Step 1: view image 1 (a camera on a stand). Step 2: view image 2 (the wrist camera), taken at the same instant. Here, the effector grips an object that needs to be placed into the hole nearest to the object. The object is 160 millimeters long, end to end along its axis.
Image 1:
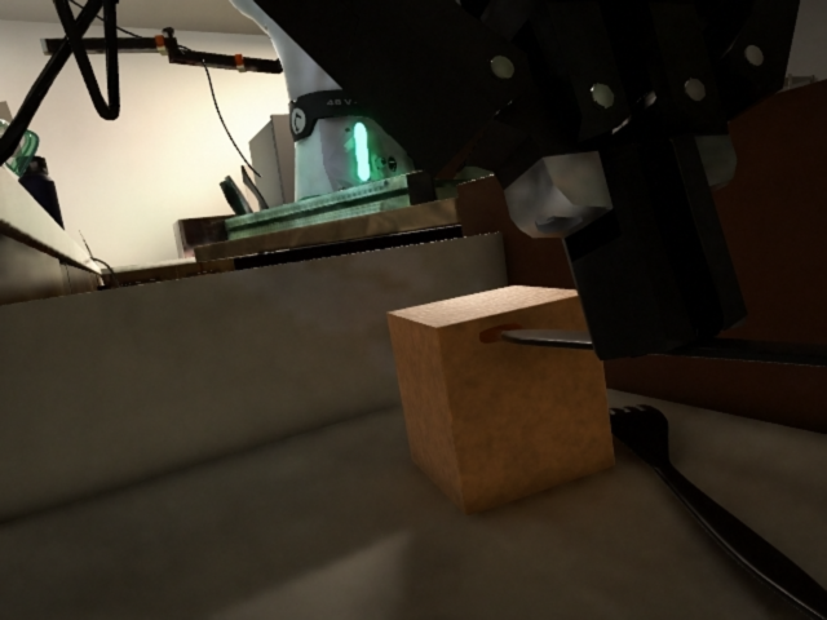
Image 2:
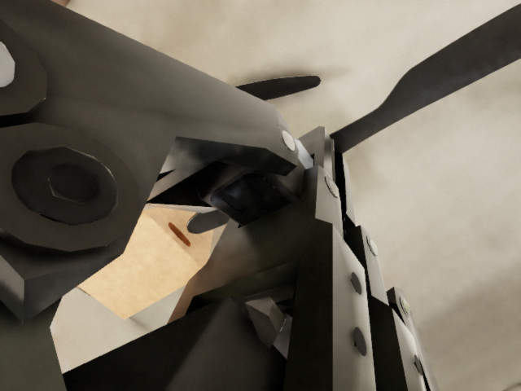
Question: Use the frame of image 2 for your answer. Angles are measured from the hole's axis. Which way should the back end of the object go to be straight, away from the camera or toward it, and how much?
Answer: Away from the camera, 5 degrees.

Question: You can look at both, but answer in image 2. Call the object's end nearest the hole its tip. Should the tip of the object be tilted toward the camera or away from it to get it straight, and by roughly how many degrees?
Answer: Toward the camera, 5°
